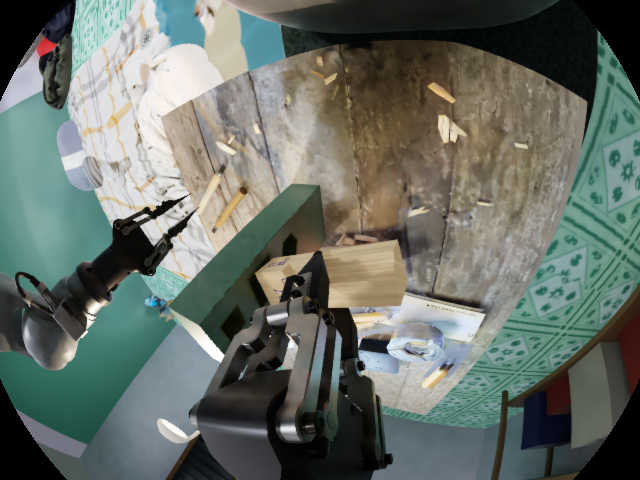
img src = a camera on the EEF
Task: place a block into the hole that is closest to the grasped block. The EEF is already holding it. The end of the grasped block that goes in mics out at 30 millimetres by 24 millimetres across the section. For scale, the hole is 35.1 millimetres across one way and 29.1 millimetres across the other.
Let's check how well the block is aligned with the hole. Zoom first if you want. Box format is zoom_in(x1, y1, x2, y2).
zoom_in(200, 180, 400, 380)
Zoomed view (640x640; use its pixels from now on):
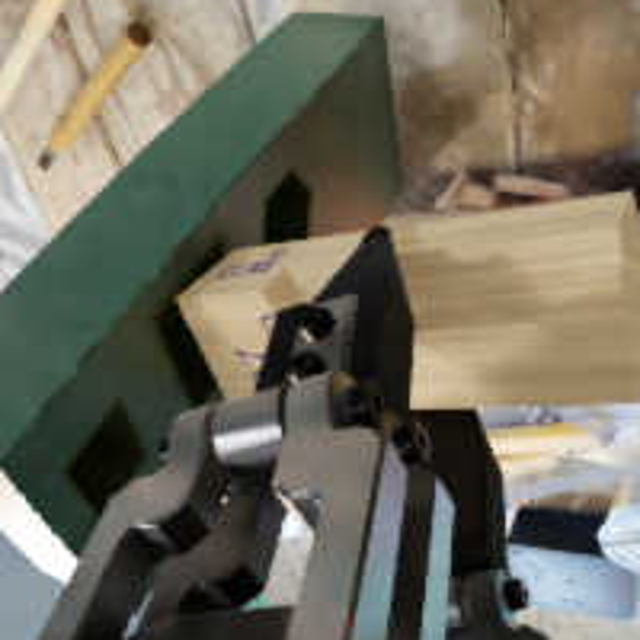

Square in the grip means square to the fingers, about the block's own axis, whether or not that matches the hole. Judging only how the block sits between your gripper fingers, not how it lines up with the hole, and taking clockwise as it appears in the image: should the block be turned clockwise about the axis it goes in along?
No

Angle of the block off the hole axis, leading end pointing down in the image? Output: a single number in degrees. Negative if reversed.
13

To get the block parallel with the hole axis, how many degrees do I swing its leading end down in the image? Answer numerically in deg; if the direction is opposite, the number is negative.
-13

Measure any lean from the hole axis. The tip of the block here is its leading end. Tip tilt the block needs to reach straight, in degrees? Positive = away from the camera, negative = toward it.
-17°
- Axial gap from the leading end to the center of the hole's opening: 7.3 mm

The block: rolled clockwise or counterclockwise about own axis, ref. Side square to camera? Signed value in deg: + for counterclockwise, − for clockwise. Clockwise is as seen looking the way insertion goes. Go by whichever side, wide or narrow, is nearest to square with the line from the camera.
30

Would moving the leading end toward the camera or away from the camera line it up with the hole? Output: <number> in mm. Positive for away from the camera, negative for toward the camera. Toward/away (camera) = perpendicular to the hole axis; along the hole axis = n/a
1.1
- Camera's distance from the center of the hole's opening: 19.6 cm
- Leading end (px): (231, 325)
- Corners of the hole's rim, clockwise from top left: (220, 239), (250, 334), (196, 413), (154, 320)
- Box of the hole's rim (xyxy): [154, 239, 250, 413]
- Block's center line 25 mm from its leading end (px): (309, 321)
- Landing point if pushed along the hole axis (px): (207, 318)

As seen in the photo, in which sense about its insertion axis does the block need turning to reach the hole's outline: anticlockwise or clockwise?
anticlockwise
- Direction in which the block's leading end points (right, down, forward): [-0.83, 0.15, 0.54]
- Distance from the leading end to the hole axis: 2.6 mm
